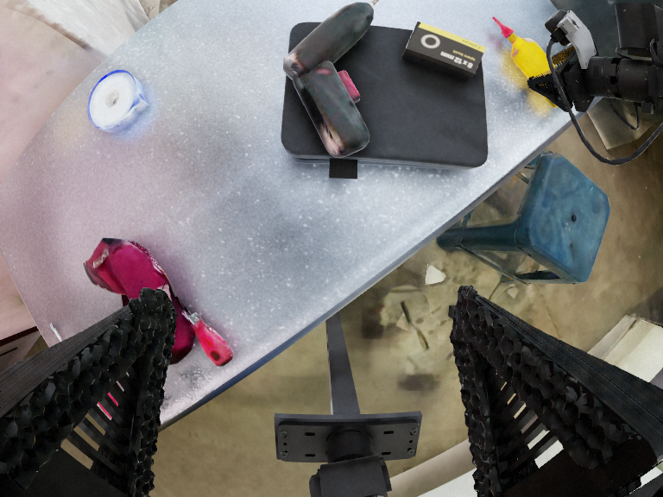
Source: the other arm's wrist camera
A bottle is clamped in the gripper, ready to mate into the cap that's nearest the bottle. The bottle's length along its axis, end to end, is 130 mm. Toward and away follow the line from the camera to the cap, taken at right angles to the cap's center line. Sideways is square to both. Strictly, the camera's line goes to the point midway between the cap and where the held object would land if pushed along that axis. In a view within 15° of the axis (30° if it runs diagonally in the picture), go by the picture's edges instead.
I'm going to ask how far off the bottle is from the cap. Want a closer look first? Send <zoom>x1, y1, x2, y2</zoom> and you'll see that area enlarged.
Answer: <zoom>460, 0, 560, 100</zoom>
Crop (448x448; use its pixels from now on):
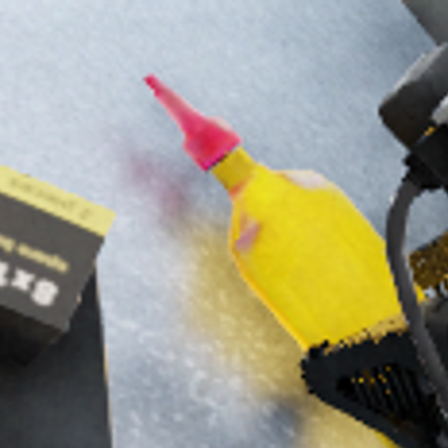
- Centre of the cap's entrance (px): x=223, y=155
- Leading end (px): x=225, y=158
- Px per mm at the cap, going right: 2.6
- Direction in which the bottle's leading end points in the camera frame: [-0.70, -0.71, -0.12]
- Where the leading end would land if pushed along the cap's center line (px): x=222, y=155
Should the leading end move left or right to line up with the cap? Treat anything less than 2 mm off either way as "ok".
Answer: ok
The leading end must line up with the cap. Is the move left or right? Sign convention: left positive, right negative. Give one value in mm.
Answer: -0.2
